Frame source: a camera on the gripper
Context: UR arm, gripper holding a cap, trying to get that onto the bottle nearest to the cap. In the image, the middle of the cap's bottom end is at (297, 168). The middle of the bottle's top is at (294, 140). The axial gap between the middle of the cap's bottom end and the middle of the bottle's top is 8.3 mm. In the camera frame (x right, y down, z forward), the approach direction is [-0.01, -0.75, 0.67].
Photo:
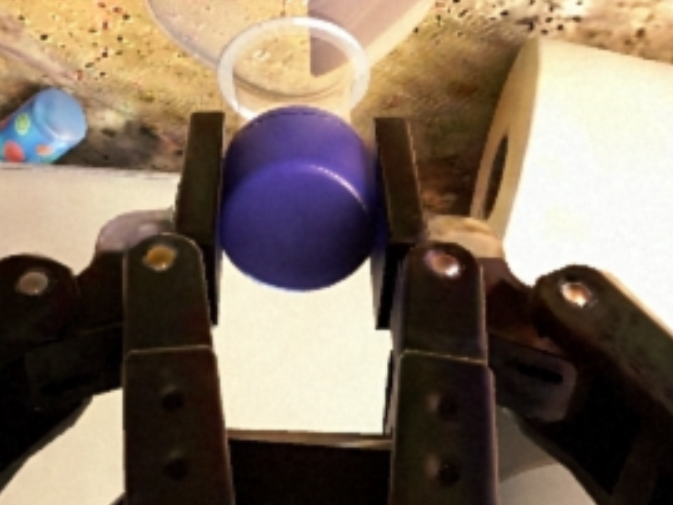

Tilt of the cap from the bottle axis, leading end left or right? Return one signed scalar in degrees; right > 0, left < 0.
0.3
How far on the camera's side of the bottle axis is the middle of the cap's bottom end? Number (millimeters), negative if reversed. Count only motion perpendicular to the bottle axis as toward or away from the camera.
1
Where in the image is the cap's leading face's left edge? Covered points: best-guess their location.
(222, 170)
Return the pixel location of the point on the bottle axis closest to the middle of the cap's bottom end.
(295, 171)
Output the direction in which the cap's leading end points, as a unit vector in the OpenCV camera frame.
[0.01, -0.49, 0.87]
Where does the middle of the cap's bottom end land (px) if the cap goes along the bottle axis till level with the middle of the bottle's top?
(296, 137)
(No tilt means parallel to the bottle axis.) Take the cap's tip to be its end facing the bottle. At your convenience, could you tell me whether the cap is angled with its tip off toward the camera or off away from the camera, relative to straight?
Away
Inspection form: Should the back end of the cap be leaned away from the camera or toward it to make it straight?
The back end should be leaned 19.1° away from the camera.
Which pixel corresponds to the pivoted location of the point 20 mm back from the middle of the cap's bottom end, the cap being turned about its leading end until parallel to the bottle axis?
(299, 253)
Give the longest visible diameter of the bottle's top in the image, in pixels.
113 px
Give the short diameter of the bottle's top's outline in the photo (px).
74 px
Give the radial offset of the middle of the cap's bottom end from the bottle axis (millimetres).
1 mm
